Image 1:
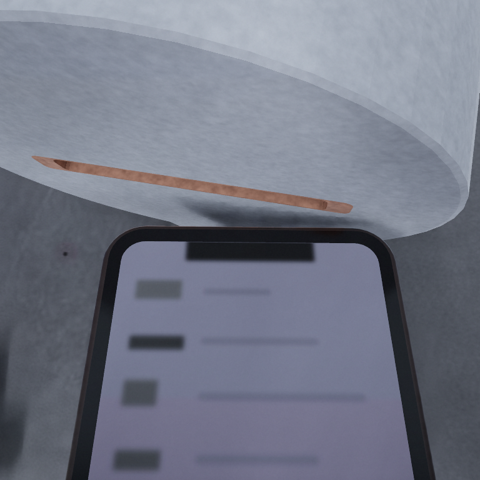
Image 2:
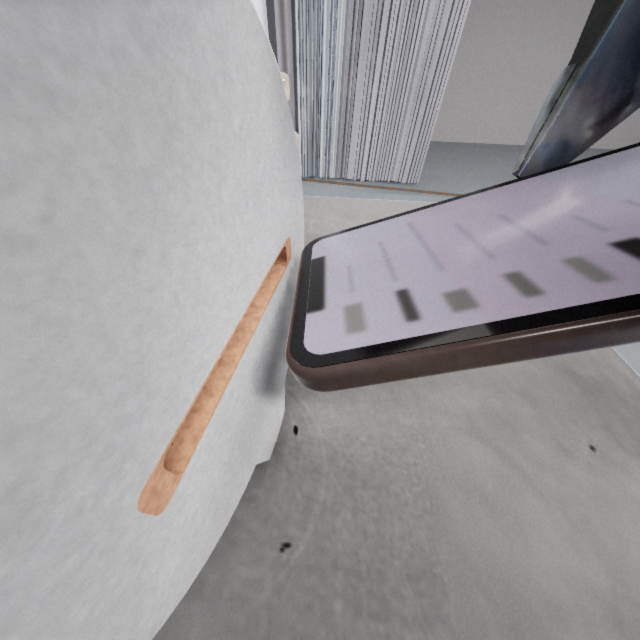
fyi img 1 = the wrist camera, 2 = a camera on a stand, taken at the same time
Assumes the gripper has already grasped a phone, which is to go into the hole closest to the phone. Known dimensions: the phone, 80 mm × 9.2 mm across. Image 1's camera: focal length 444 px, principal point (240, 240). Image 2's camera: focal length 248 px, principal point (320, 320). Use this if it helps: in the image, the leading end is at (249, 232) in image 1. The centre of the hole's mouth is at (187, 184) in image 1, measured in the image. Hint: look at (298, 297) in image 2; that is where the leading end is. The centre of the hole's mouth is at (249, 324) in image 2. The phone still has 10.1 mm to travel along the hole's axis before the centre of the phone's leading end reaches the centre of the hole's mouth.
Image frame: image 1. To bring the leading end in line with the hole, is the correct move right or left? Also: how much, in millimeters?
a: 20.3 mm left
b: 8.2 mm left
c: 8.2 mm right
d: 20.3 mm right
a

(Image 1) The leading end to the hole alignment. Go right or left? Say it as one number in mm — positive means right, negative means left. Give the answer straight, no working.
-20.3

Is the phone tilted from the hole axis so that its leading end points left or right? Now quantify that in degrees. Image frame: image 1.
8° left

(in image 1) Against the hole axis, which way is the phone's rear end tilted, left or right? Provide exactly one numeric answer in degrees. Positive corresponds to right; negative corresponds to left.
8

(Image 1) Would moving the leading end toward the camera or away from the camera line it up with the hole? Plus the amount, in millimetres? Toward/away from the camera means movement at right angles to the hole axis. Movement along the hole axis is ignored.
0.4 mm toward

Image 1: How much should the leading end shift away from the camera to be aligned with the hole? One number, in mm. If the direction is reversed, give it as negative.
-0.4

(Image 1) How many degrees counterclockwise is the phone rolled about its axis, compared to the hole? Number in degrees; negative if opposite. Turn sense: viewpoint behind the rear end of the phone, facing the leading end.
-4

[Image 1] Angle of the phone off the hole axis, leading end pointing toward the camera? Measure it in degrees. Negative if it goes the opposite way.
-21

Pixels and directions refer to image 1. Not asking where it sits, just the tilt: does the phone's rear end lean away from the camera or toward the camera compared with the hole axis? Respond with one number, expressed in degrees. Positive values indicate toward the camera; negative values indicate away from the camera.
21
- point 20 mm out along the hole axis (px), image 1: (173, 251)
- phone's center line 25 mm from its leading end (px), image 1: (249, 314)
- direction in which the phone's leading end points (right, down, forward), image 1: [0.01, -0.87, 0.48]
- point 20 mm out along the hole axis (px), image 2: (312, 335)
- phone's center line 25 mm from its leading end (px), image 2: (365, 280)
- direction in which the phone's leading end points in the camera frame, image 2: [-0.95, 0.21, 0.21]
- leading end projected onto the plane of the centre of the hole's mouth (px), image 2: (271, 293)
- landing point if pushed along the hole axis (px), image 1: (255, 198)

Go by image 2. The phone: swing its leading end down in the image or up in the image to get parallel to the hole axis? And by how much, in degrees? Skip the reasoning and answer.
21° up

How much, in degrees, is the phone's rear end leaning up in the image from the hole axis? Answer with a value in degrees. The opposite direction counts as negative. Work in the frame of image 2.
21
